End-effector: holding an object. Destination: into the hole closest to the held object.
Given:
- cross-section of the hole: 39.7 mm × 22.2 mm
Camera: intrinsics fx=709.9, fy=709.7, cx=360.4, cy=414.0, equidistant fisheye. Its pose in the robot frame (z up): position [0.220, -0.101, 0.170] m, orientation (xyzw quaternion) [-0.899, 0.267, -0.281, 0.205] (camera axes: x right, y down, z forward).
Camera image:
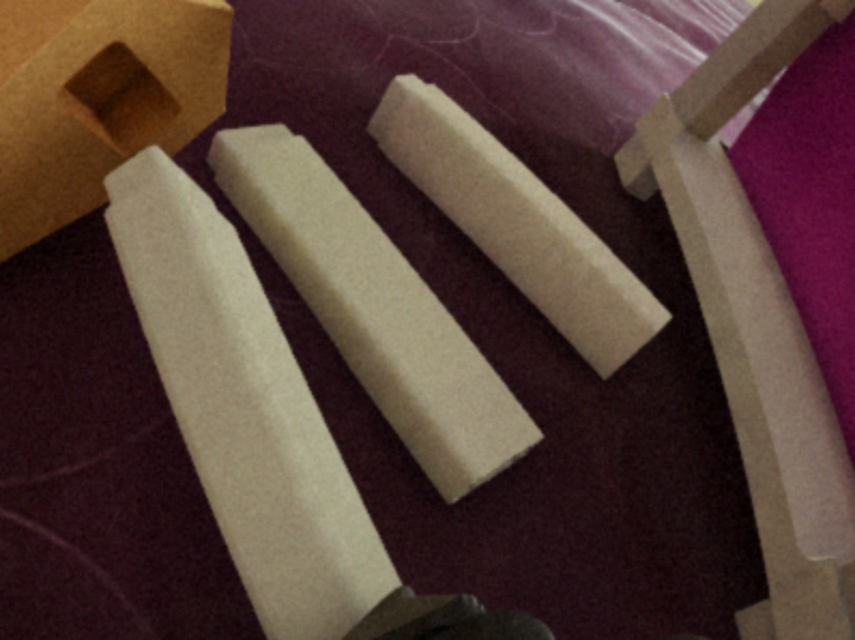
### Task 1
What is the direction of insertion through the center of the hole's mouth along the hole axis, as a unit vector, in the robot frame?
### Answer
[0.00, 1.00, 0.00]

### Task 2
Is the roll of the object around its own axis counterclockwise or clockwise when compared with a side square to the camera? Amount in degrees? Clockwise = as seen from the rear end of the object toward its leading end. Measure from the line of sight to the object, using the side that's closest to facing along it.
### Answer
18° counterclockwise

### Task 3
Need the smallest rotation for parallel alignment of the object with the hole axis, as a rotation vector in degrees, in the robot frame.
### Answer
[-3, 0, 11]

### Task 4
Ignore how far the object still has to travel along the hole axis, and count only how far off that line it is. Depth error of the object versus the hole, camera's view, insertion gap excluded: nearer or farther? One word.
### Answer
farther

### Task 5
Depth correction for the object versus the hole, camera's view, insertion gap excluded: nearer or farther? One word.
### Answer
nearer

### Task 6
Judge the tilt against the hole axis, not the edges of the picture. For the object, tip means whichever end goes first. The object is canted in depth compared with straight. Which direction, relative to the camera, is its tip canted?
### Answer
Away from the camera

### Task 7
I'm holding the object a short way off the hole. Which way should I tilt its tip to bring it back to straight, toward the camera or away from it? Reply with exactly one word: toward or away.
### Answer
toward

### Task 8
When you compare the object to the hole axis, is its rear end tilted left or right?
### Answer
Left

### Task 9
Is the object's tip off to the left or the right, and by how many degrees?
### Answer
The right, 11°

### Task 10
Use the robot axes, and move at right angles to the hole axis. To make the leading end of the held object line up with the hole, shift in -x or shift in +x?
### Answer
-x
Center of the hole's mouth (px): (122, 103)
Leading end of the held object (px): (161, 192)
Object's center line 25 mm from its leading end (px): (190, 264)
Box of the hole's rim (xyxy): [50, 36, 186, 160]
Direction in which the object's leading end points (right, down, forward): [-0.42, -0.86, 0.29]
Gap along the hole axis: 25 mm
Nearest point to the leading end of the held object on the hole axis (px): (166, 159)
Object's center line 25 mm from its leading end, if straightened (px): (209, 257)
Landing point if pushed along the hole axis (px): (119, 135)
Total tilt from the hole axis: 12°
